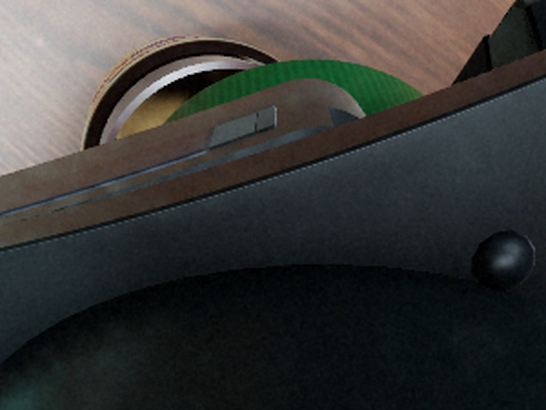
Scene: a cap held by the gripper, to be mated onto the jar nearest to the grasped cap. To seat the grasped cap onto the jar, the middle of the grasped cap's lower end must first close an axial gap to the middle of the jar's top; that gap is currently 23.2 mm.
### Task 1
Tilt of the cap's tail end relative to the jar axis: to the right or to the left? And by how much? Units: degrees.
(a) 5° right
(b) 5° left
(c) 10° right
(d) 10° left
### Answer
d

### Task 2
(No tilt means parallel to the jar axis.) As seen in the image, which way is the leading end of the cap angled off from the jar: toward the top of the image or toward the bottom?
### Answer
top

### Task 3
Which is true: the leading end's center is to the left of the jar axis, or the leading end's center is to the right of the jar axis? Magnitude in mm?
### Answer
right, 10.8 mm

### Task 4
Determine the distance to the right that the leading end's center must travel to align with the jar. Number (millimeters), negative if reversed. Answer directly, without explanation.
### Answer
-10.8
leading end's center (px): (304, 214)
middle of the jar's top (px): (228, 189)
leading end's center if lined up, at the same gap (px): (250, 218)
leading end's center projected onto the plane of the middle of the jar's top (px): (274, 187)
